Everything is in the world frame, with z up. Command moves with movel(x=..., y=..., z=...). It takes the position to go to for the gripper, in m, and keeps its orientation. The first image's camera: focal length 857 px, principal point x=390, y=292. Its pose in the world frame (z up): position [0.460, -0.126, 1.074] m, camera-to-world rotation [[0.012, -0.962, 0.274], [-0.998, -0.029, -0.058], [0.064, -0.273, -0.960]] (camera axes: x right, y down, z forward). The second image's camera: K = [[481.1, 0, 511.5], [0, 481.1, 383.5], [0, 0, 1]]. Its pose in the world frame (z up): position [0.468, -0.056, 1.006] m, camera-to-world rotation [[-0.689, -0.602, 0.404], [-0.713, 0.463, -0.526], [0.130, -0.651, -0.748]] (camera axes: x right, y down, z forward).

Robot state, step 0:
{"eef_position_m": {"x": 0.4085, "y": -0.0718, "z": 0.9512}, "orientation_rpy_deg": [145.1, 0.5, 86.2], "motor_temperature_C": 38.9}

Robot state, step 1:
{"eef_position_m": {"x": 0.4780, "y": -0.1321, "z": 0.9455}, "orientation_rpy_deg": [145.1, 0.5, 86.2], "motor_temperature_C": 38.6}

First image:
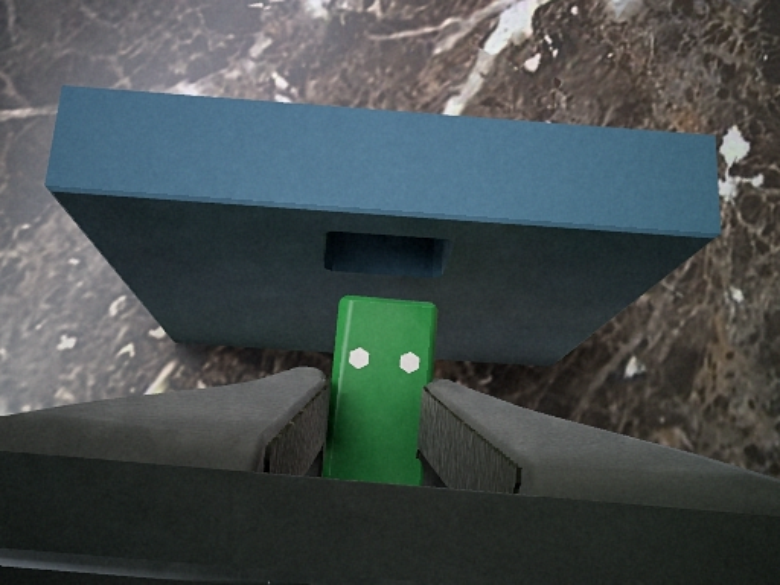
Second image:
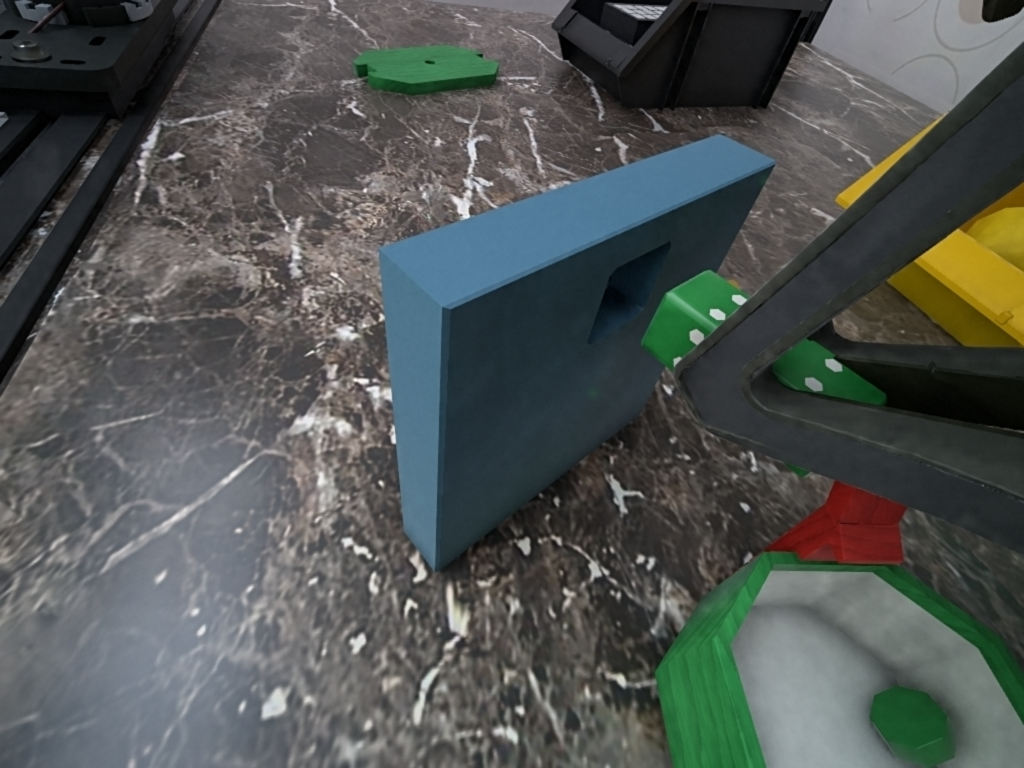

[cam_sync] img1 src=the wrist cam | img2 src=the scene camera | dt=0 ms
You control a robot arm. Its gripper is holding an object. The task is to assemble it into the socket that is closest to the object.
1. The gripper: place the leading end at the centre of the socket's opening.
movel(x=0.4872, y=-0.1319, z=0.9424)
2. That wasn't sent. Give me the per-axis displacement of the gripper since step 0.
{"x": 0.0695, "y": -0.0603, "z": -0.0057}
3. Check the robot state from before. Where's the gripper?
{"x": 0.4780, "y": -0.1321, "z": 0.9455}
